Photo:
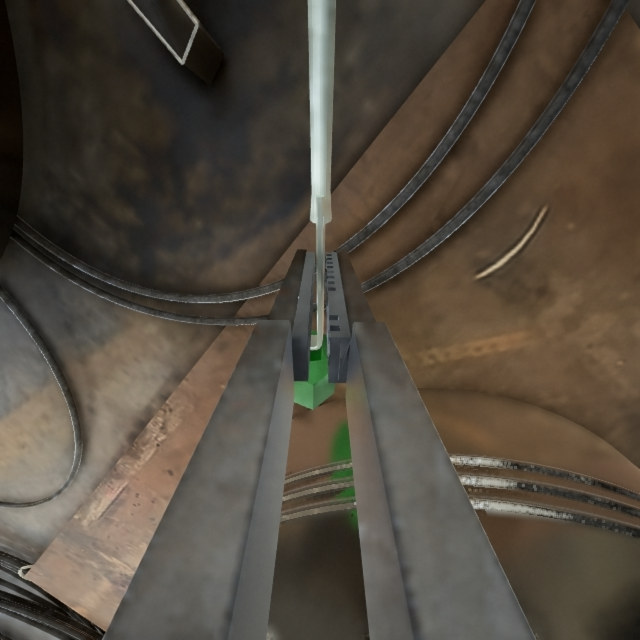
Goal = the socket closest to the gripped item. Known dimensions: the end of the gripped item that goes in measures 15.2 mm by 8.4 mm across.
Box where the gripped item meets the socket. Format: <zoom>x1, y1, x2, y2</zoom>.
<zoom>280, 300, 380, 400</zoom>
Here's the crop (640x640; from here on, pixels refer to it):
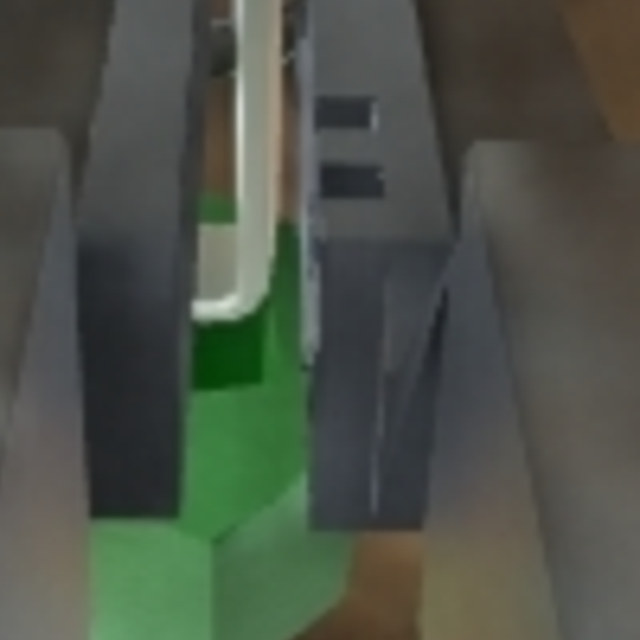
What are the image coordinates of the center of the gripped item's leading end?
[175, 278]
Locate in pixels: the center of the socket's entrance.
[185, 345]
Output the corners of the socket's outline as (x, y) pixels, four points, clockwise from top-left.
[89, 310], [267, 288], [284, 381], [98, 405]
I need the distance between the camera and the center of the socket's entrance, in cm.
14.0 cm
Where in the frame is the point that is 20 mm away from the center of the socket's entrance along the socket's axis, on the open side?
[183, 225]
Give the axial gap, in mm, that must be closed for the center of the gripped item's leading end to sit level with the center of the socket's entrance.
17.3 mm
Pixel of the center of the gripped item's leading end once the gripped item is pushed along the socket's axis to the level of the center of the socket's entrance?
[178, 377]
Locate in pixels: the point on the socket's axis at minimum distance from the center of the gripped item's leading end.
[183, 243]
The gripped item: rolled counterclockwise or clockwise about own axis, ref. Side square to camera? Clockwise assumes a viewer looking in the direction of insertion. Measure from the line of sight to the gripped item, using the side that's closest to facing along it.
clockwise
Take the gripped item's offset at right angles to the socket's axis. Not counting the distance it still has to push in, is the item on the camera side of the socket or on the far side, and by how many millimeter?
On the camera side, 3.1 mm.
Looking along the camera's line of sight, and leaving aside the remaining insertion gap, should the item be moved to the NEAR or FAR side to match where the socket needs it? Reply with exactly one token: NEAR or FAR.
FAR
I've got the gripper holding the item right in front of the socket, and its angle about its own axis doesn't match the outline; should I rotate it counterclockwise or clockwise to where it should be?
Rotate it 15° counterclockwise.
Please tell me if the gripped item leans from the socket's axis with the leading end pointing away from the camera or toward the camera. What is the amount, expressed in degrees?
toward, 8°
